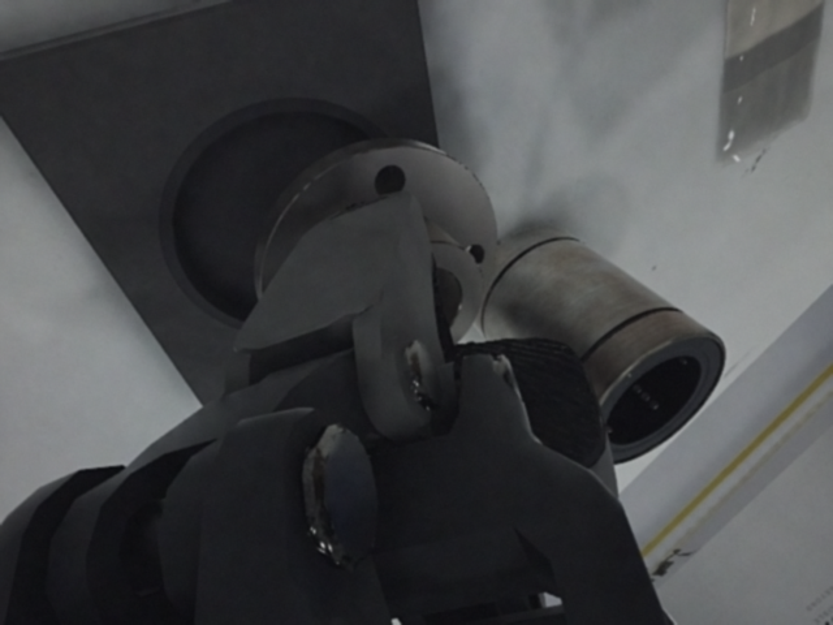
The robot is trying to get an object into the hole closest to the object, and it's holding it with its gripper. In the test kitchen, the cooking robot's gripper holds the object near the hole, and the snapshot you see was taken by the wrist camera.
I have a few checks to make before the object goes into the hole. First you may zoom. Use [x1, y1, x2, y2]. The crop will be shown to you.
[0, 0, 500, 500]
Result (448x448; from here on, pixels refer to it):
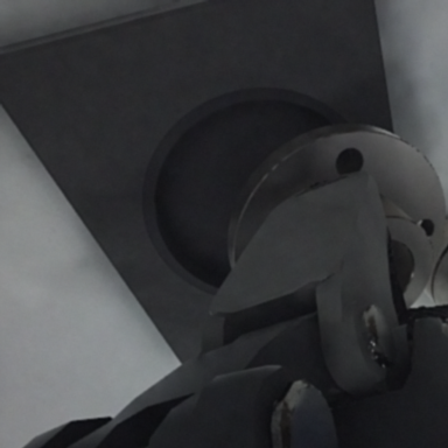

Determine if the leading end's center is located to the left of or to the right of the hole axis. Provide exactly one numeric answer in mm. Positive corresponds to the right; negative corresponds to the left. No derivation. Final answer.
12.7

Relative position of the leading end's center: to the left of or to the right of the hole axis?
right

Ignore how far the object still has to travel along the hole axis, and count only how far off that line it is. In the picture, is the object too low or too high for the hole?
It's too high in the picture.

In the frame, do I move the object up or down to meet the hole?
down

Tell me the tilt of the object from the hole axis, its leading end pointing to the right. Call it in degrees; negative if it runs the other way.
-3

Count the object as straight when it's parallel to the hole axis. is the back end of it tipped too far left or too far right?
right
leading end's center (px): [340, 235]
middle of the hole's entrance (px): [269, 208]
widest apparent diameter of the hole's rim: 213 px
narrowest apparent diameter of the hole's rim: 192 px
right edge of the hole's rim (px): [366, 190]
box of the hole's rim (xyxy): [154, 99, 365, 294]
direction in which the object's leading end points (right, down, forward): [-0.43, -0.52, 0.74]
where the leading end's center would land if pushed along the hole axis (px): [310, 193]
